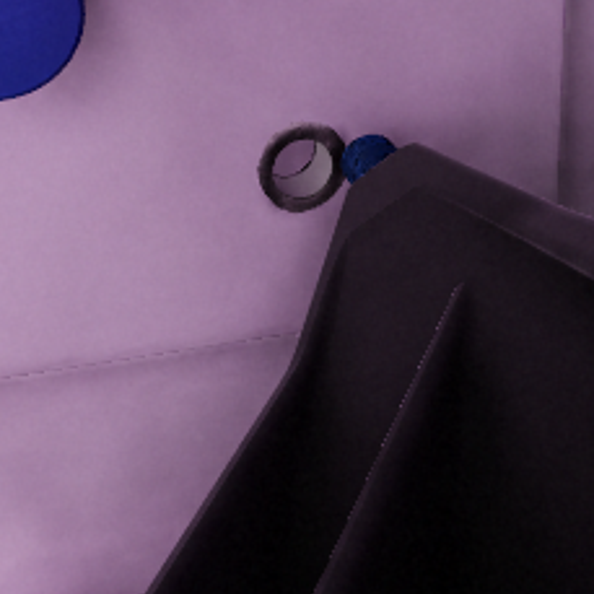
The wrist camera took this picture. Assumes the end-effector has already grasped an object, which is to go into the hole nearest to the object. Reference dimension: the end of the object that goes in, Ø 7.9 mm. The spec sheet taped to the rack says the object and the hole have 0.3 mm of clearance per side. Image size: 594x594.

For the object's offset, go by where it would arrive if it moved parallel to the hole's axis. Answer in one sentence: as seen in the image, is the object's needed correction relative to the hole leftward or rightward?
Its needed correction is leftward.
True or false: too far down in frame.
False
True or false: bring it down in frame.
True
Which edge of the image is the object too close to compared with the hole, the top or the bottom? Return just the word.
top
